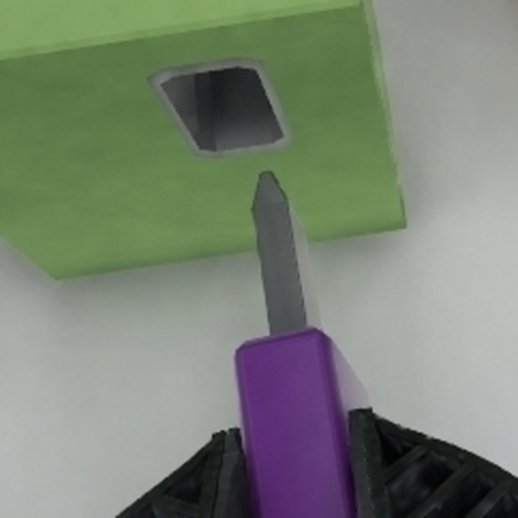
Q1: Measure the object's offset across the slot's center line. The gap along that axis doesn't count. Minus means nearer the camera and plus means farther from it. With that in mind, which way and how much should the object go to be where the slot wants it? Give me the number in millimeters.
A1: +3 mm

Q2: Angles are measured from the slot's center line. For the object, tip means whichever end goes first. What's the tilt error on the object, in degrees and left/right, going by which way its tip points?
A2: 3° left

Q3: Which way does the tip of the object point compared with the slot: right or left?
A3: Left

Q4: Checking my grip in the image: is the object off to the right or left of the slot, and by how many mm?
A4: Right, 4 mm

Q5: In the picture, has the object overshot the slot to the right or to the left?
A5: It has overshot to the right.

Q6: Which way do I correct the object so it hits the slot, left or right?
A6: left

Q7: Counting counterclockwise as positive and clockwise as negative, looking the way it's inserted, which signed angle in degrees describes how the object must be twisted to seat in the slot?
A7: -3°

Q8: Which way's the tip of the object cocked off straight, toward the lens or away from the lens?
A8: Away

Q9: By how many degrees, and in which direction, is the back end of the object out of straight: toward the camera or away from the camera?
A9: 5°, toward the camera
